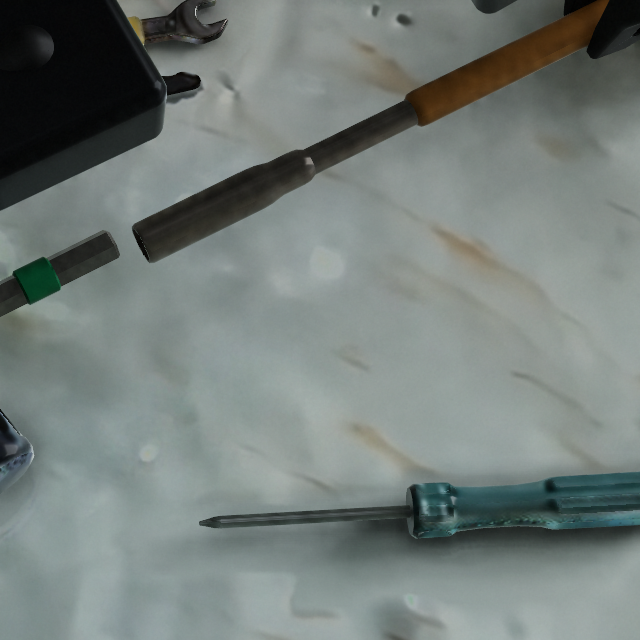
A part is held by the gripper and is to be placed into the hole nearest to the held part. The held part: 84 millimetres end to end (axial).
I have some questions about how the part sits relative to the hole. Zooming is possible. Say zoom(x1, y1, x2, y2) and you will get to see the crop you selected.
zoom(0, 160, 180, 340)
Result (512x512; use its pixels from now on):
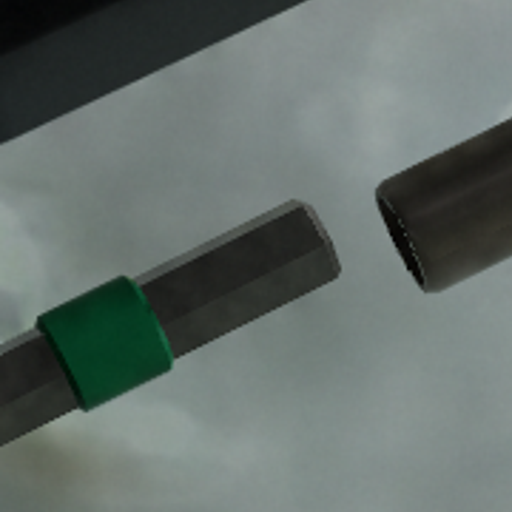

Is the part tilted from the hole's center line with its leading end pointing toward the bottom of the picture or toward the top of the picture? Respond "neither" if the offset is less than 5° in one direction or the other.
neither

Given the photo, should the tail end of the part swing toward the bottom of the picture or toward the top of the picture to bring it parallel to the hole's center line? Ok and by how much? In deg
0°

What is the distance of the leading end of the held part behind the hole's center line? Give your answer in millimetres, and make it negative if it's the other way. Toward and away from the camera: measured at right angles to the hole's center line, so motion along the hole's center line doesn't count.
-4

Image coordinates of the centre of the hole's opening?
(401, 241)

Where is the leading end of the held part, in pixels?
(322, 234)

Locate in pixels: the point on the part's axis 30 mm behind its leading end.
(43, 373)

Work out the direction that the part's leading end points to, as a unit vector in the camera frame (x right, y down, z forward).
[0.86, -0.45, 0.23]

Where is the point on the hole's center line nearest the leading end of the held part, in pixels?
(336, 273)

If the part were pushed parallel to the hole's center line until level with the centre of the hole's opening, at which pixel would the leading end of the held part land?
(388, 202)

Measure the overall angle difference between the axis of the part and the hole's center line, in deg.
1°
